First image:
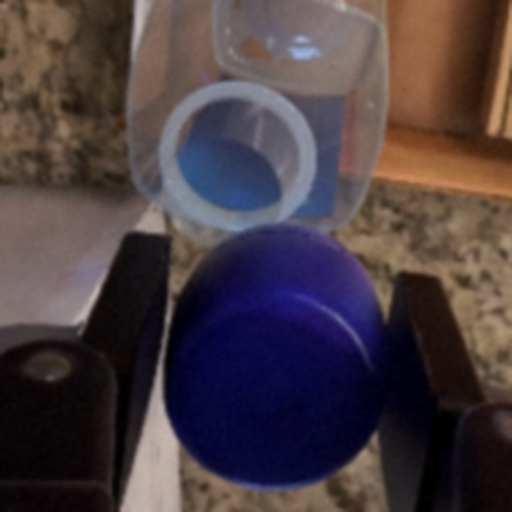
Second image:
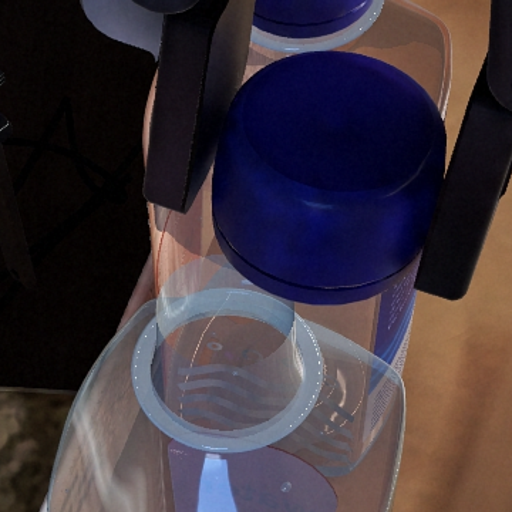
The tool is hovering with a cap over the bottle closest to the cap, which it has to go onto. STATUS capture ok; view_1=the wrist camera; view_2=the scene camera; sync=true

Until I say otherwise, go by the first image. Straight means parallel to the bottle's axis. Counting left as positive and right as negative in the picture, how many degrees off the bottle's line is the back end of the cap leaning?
-3°
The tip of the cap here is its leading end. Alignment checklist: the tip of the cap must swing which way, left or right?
right
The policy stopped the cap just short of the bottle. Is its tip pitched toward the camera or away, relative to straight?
Its tip is pitched away from the camera.
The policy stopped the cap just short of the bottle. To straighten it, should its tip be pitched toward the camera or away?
Its tip should be pitched toward the camera.
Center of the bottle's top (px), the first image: (221, 195)
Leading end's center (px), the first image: (279, 313)
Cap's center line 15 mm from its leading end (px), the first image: (276, 367)
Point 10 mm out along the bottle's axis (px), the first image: (212, 219)
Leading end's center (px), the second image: (316, 225)
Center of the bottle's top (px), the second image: (224, 309)
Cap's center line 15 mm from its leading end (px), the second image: (330, 155)
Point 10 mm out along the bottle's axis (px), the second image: (224, 275)
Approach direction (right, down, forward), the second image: [0.13, 0.55, 0.82]
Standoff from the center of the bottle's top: 32 mm
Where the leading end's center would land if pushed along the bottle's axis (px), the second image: (308, 344)
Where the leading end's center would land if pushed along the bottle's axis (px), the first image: (298, 218)
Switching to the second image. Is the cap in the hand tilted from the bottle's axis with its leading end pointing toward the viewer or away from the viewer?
Toward
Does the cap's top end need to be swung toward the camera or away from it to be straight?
The top end needs to be swung toward the camera.
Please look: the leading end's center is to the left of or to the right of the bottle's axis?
Right
